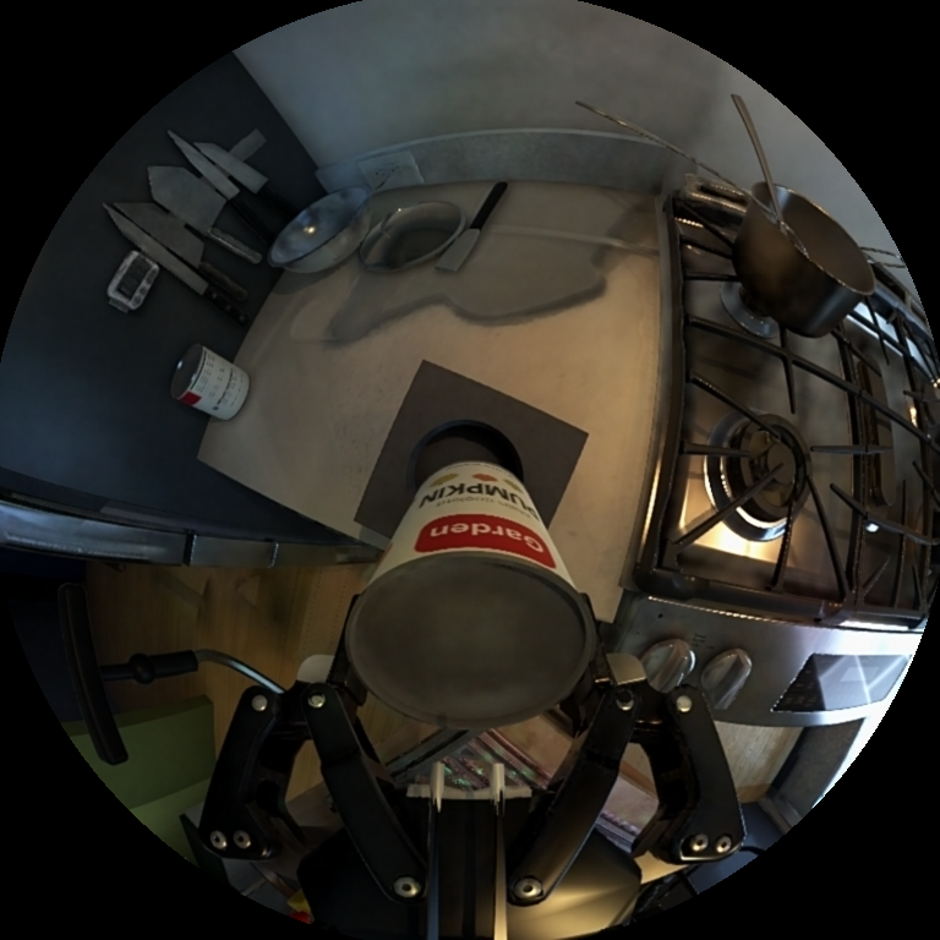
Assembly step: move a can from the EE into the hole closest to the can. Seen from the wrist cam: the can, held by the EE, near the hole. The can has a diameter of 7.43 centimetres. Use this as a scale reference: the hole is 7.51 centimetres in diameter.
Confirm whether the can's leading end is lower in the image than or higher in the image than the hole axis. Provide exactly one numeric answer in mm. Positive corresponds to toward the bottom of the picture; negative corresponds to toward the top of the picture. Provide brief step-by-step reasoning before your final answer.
Leading end at [472, 521], hole at [464, 478]
Gap along the axis ≈ 16.9 mm
Pushed straight in, it lands at [472, 516]
Its miss has a component of 37.9 px toward the bottom of the picture
Scale that way ≈ 1.56 px/mm
Offset = 37.9 / 1.56 = 24.3 mm
Answer: 24.3
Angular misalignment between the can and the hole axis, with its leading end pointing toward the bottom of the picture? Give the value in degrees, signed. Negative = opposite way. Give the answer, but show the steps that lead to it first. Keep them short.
Leading end at [472, 521]
50 mm back along its center line: [471, 562]
If it were straight, that would be at [472, 542]
The difference has a component of 21.5 px toward the bottom of the picture
At about 2.14 px/mm, that's 21.5 / 2.14 = 10.0 mm
Its rear end leans asin(10.0 / 50) = 12° that way, so its leading end points toward the top of the picture
Answer: -12
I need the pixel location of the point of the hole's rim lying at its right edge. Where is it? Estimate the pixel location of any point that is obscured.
[523, 478]
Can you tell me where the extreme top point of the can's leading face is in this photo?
[472, 459]
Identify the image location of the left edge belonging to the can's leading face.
[409, 520]
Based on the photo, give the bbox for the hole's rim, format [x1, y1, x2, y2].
[406, 419, 523, 536]
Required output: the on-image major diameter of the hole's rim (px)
118 px
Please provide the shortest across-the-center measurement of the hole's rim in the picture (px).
116 px
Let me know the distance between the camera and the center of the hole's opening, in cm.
21.0 cm
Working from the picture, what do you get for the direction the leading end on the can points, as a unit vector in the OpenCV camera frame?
[0.01, -0.23, 0.97]
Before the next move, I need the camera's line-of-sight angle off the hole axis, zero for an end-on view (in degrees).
3°
